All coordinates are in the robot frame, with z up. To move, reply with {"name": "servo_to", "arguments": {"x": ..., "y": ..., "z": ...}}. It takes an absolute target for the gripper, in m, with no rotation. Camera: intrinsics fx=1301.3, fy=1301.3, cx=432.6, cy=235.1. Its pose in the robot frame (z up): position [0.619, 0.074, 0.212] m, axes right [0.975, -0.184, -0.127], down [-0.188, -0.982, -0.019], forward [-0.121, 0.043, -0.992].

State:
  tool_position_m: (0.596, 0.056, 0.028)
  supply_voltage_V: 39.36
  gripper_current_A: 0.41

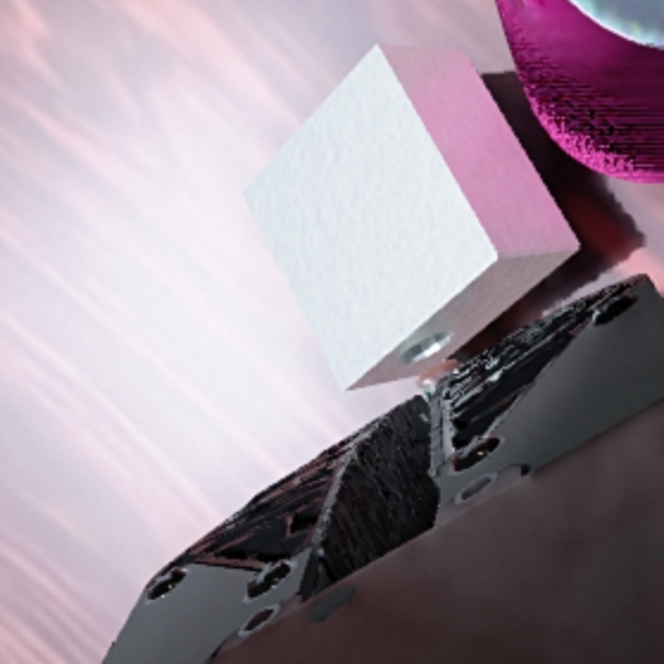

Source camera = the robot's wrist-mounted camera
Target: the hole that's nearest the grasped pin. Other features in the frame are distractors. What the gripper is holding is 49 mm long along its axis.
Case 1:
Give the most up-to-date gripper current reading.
0.41 A
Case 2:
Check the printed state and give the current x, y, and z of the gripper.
(0.596, 0.056, 0.028)
